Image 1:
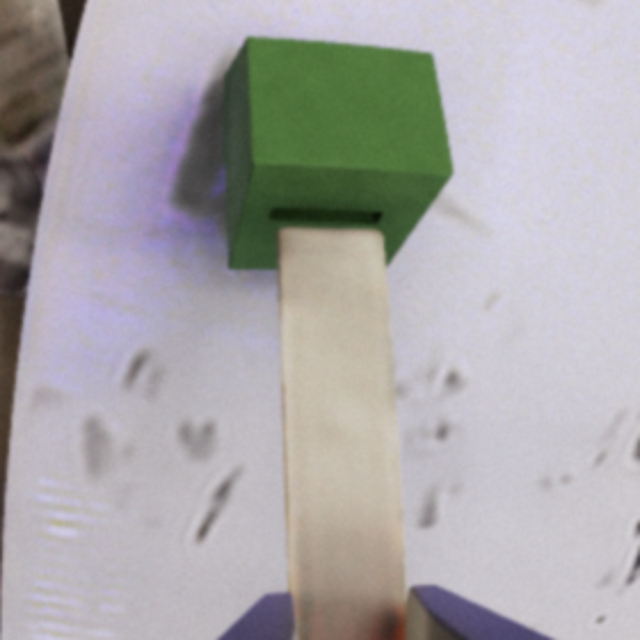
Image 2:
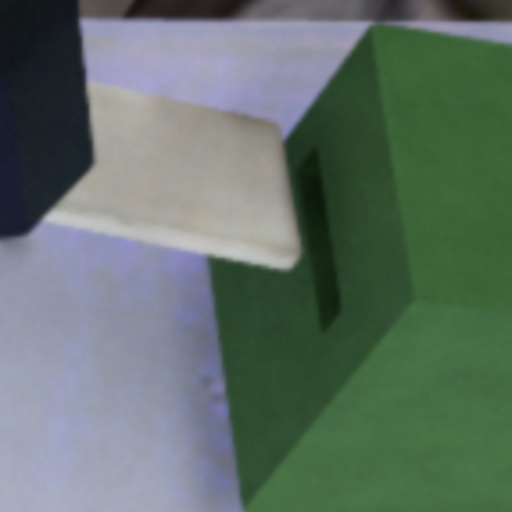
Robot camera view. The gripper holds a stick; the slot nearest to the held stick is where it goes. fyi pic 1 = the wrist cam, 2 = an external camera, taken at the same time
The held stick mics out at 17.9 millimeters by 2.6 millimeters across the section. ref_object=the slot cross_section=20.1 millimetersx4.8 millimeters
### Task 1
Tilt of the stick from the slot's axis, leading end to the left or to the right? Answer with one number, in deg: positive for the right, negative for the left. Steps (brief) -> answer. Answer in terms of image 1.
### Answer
Leading end at (329, 230)
50 mm back along its center line: (345, 522)
If it were straight, that would be at (351, 524)
The difference has a component of 6.0 px to the left
At about 6.51 px/mm, that's 6.0 / 6.51 = 0.9 mm
Its tail end leans asin(0.9 / 50) = 1° that way, so its leading end points to the right
=> 1
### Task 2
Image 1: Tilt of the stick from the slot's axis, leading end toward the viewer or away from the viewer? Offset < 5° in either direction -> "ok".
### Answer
ok
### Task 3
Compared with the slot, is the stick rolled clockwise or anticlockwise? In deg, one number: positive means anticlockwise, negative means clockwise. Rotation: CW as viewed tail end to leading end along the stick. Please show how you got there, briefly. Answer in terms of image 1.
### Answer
Across its leading end, its midline runs from (276, 229) to (381, 232)
Matched to the slot, that would run from (277, 227) to (380, 234)
So it's rolled about 5° anticlockwise
=> 5
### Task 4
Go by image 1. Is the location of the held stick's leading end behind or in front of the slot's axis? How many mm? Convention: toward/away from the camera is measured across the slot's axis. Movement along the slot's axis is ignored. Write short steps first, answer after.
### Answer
Image 1: leading end at (329, 230), slot at (325, 215)
Image 2: leading end at (287, 196), slot at (319, 239)
Let g be the gap along the axis, d the offset away from image 1's camera, and s the offset to the right in image 1
s ≈ 0.4 mm
In image 1 it looks 2.6 mm out along the axis: 0.88 g + 0.47 d = 2.6
In image 2 it looks -3.7 mm across the axis (down is positive): 0.77 d + 0.63 s = -3.7
Solving: g = 5.7 mm, d = -5.1 mm
=> 5.1 mm in front
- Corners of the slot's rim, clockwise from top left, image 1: (271, 207), (383, 212), (376, 224), (268, 220)
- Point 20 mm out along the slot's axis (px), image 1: (334, 318)
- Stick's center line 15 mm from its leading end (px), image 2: (152, 168)
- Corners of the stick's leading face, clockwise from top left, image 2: (281, 120), (305, 259), (294, 274), (270, 135)
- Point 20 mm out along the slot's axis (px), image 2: (137, 212)
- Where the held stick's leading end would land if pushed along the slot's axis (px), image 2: (339, 204)
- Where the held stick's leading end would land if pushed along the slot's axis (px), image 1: (327, 201)
